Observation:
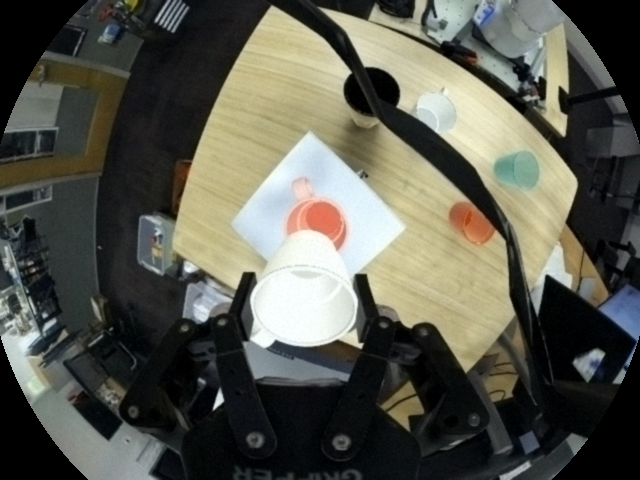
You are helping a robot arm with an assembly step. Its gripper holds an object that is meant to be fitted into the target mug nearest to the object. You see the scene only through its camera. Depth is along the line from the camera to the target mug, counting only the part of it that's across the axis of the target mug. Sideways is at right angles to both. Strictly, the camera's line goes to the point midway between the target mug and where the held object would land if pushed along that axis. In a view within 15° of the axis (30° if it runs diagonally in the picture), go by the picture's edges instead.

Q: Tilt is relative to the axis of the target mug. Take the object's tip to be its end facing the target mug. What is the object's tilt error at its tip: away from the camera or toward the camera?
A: The tip is off by 5.3° toward the camera.
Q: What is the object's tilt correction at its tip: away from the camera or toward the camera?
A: The tip needs 5.3° away from the camera.
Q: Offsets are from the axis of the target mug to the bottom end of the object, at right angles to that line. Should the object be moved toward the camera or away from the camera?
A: toward the camera
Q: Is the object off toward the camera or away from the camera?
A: away from the camera
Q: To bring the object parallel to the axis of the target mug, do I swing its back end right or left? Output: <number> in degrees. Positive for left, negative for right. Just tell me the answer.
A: 11.4
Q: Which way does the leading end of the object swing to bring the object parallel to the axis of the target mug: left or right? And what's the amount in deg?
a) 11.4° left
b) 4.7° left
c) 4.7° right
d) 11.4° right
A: d
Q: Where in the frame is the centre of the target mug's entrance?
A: (315,230)
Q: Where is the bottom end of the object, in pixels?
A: (307,256)
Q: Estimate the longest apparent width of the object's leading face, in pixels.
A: 58
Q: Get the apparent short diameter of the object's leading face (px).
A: 50
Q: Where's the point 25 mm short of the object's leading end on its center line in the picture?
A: (306,273)
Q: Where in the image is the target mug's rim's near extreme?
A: (330,203)
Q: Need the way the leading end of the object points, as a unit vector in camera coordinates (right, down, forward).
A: [-0.01, -0.43, 0.90]
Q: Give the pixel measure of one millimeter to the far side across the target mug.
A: 1.0
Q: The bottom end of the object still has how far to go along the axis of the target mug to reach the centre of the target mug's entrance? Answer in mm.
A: Hard to tell at this size: roughly 31 to 53 mm. A closer look would settle it.
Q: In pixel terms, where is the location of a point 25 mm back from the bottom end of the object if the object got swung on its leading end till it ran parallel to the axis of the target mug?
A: (301,267)
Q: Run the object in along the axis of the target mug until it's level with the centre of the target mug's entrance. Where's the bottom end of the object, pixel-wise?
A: (314,243)
